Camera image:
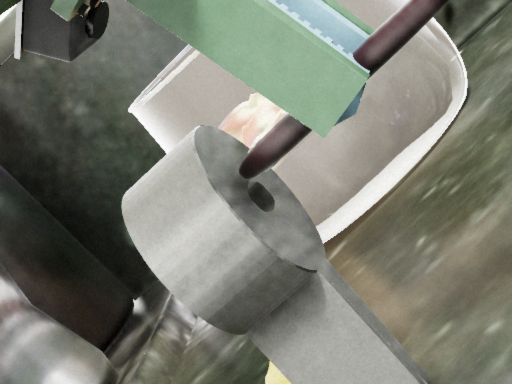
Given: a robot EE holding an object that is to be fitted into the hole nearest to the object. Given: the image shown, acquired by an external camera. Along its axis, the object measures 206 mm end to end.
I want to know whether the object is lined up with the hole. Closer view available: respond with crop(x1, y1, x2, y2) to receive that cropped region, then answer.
crop(170, 80, 340, 250)
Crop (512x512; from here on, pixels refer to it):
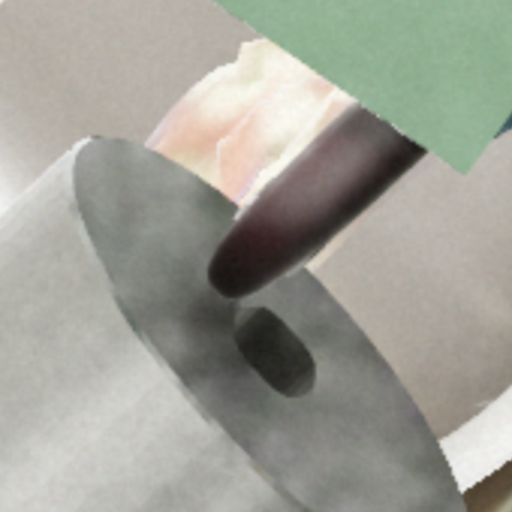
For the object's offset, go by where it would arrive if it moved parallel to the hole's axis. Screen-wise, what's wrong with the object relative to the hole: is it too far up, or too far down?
It's too far up on the screen.
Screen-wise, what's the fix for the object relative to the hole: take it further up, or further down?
Take it further down on the screen.
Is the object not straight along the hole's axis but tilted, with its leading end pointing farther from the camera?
yes
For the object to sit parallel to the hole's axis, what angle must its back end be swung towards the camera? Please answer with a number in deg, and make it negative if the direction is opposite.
-14.2
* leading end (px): (225, 281)
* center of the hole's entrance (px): (274, 351)
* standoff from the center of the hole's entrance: 1.7 mm
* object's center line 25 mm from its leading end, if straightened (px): (396, 125)
